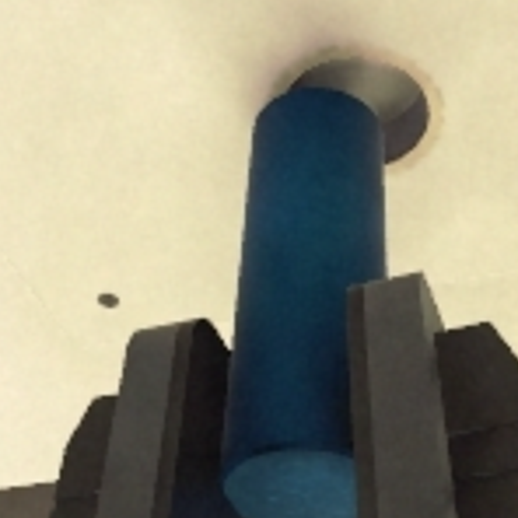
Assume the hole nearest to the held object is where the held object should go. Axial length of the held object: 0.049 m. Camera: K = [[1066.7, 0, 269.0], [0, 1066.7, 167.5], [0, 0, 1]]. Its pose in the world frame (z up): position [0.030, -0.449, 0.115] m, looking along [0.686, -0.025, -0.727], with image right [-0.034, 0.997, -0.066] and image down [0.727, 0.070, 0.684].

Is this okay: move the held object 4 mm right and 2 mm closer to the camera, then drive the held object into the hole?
Yes. It's already straight, so go ahead.
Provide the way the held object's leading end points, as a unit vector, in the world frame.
[0.00, -0.01, -1.00]
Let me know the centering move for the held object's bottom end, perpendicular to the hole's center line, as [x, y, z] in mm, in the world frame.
[-2.5, 4.3, 0.0]
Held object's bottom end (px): (317, 133)
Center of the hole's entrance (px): (354, 117)
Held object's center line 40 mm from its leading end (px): (309, 408)
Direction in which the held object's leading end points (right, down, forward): [0.05, -0.68, 0.73]
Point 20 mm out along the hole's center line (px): (352, 237)
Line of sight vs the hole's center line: 40 degrees
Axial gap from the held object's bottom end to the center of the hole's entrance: 1 mm
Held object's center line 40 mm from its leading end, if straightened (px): (303, 409)
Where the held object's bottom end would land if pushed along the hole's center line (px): (317, 130)
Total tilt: 1 degree
